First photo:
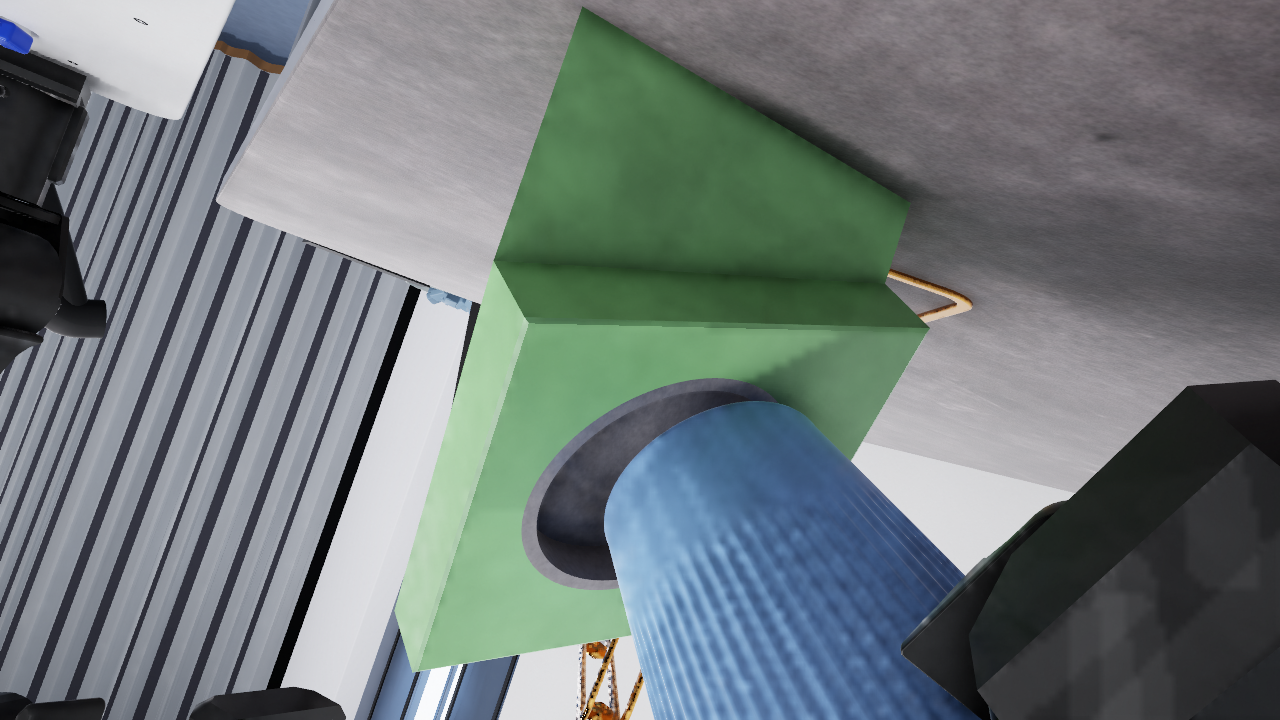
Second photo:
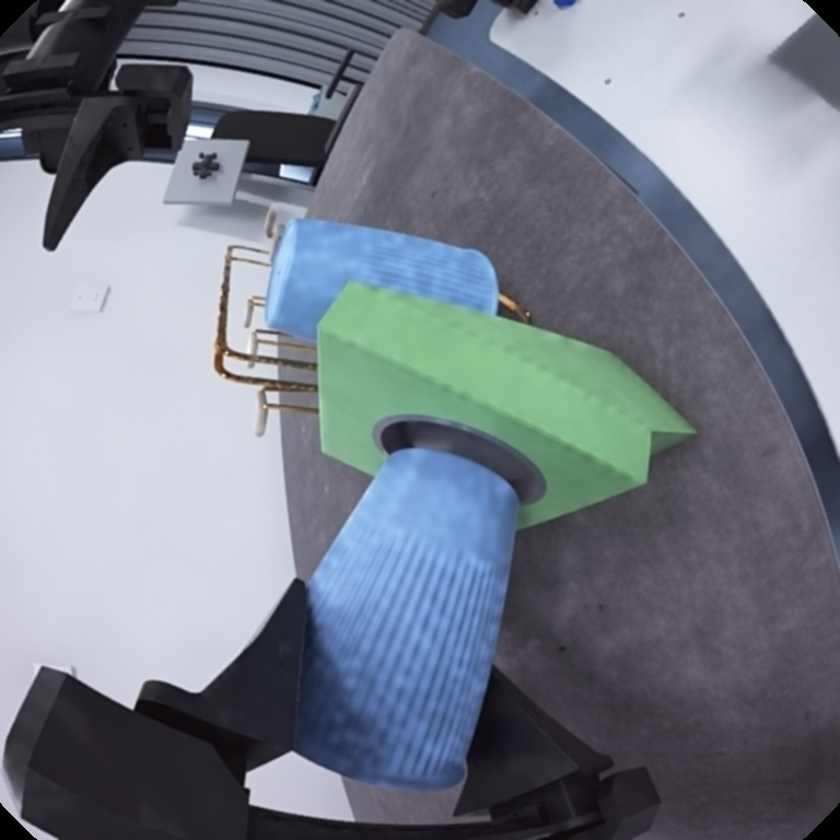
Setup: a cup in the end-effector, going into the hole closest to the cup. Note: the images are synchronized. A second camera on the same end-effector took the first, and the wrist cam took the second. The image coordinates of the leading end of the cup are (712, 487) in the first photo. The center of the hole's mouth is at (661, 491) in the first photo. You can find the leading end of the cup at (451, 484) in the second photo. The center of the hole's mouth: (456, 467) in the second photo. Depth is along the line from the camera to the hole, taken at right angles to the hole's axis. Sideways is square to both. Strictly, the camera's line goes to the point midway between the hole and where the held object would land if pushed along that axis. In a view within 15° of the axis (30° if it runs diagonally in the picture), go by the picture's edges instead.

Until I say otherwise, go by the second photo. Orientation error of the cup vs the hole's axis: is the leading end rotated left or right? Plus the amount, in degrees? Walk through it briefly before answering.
Leading end at (451, 484)
50 mm back along its center line: (408, 600)
If it were straight, that would be at (406, 599)
The difference has a component of 1.8 px right
At about 2.68 px/mm, that's 1.8 / 2.68 = 0.7 mm
Its back end leans asin(0.7 / 50) = 1° that way, so its leading end points left
Answer: 1° left

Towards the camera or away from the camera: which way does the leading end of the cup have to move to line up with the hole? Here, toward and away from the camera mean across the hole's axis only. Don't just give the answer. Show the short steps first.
The second photo: leading end at (451, 484), hole at (456, 467)
The first photo: leading end at (712, 487), hole at (661, 491)
Let g be the gap along the axis, d the offset away from the second photo's camera, and s the offset to the right in the second photo
s ≈ 0.6 mm
In the second photo it looks 7.2 mm out along the axis: 0.93 g + 0.37 d = 7.2
In the first photo it looks 11.4 mm across the axis (right is positive): 0.87 d + 0.5 s = 11.4
Solving: g = 2.7 mm, d = 12.8 mm
Answer: towards

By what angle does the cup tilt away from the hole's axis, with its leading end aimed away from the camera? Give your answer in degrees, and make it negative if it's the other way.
3

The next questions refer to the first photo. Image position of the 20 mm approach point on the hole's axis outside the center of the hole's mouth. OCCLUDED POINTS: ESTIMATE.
(698, 554)

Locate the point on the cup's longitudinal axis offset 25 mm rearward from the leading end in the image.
(757, 565)

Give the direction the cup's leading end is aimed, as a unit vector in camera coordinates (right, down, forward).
[-0.35, -0.61, 0.71]

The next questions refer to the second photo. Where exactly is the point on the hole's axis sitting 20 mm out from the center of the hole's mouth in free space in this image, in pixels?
(438, 515)

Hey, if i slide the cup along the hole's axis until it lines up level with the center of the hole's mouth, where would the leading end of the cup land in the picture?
(454, 479)

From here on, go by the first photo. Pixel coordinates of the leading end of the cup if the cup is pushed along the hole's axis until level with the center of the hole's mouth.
(708, 479)

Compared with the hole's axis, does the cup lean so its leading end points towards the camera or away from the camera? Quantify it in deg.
2° away
